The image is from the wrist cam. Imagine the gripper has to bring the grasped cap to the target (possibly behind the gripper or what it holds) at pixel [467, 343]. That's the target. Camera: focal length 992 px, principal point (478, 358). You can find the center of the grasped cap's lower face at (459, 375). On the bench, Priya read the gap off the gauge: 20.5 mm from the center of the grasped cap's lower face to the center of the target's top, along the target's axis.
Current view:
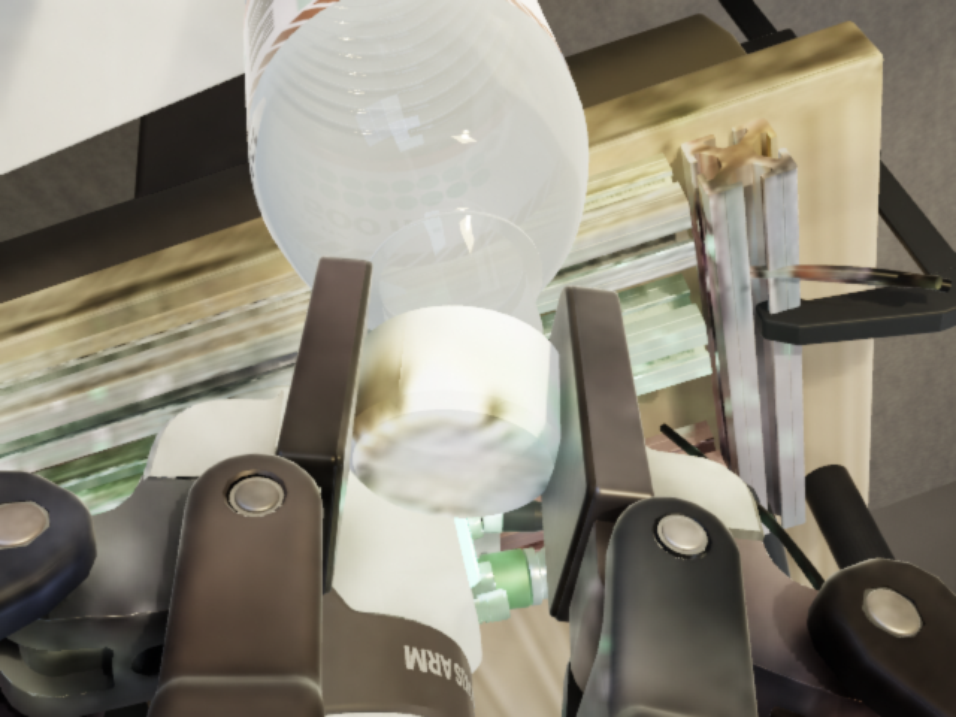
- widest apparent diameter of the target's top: 156 px
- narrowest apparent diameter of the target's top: 107 px
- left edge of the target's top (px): (391, 362)
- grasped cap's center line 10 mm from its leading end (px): (454, 439)
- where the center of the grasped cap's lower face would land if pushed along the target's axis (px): (435, 271)
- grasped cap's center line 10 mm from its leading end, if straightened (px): (472, 434)
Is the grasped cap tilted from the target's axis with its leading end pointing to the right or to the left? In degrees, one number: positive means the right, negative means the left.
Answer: 13
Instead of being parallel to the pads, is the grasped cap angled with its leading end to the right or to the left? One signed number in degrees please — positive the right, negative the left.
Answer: 0
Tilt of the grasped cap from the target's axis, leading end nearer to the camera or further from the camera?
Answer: nearer
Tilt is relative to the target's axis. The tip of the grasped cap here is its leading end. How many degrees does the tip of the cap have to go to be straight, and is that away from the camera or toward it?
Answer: 3°, away from the camera
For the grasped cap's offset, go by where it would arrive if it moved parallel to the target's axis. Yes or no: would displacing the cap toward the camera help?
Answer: No
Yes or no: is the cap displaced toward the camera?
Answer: Yes
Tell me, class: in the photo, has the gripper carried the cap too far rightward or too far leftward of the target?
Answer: It has carried it too far leftward.
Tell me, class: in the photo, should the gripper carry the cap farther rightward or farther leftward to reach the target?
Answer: It should carry it farther rightward.
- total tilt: 14 degrees
